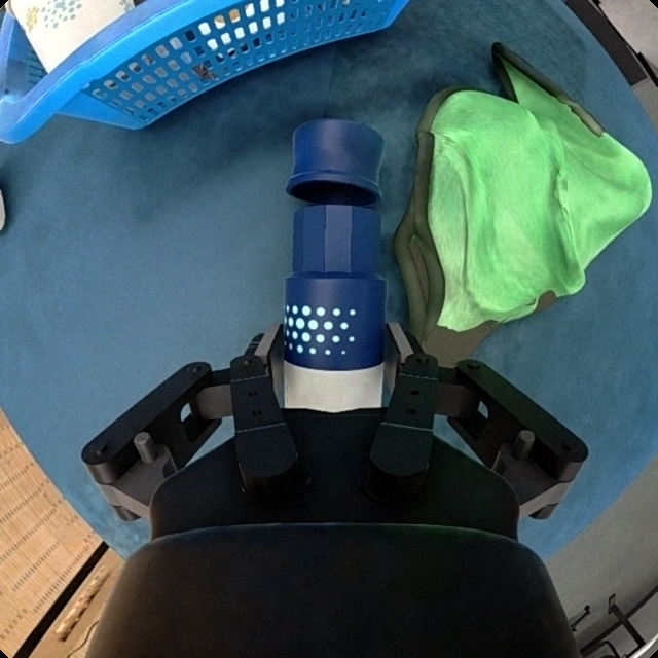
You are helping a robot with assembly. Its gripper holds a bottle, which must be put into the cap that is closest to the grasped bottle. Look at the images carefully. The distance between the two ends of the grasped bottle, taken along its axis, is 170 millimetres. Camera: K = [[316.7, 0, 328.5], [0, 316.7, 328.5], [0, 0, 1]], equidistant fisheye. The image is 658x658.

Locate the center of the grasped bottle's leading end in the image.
(337, 214)
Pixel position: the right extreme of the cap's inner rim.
(376, 200)
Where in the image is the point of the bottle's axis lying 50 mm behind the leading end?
(334, 318)
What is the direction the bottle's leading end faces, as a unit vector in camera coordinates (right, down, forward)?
[0.02, -0.99, -0.15]
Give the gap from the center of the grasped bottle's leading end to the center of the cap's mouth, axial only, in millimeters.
10.8 mm
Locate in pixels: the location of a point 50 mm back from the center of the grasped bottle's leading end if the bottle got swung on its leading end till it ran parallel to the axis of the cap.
(327, 318)
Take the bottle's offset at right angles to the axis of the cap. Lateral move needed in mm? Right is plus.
-2.7 mm
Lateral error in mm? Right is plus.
2.7 mm
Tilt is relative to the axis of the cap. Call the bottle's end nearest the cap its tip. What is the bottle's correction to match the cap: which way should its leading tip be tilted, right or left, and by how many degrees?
Right, 4 degrees
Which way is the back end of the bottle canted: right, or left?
It's canted right.
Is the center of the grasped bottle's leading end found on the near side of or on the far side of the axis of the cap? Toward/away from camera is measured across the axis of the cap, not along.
Near side
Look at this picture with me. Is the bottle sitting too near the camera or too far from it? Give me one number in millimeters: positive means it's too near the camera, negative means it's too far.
+5.3 mm
